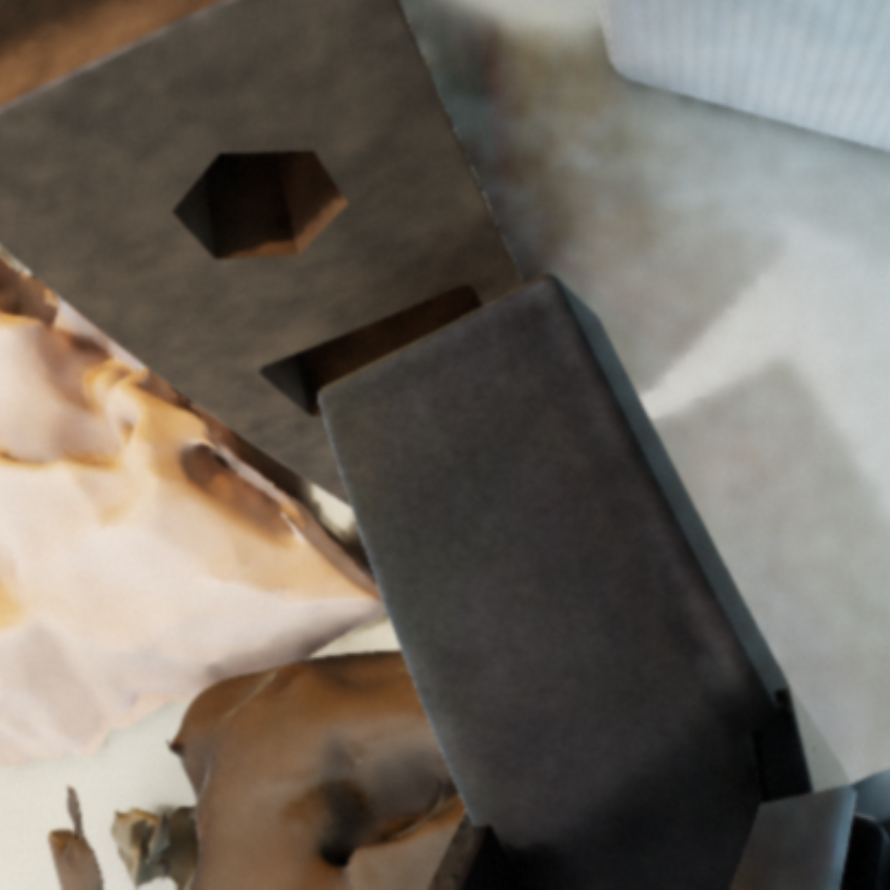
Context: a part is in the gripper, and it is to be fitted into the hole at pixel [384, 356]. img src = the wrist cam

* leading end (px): (459, 349)
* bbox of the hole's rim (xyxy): [254, 282, 503, 418]
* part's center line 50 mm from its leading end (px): (563, 597)
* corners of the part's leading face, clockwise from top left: (311, 387), (547, 264), (594, 309), (387, 415)
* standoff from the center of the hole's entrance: 1.9 cm
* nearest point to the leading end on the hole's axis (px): (408, 430)
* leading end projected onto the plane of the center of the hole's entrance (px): (429, 270)
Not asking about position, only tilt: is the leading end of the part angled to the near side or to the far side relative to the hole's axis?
near side
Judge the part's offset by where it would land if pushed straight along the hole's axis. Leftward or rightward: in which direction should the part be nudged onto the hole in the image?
Leftward
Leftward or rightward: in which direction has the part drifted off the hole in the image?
Rightward
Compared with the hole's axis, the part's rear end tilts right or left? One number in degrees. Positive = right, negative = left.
+1
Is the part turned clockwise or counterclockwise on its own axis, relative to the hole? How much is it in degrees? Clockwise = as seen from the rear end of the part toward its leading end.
counterclockwise, 11°
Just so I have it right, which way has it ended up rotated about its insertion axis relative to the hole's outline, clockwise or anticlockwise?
Anticlockwise
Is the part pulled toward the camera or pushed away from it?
pulled
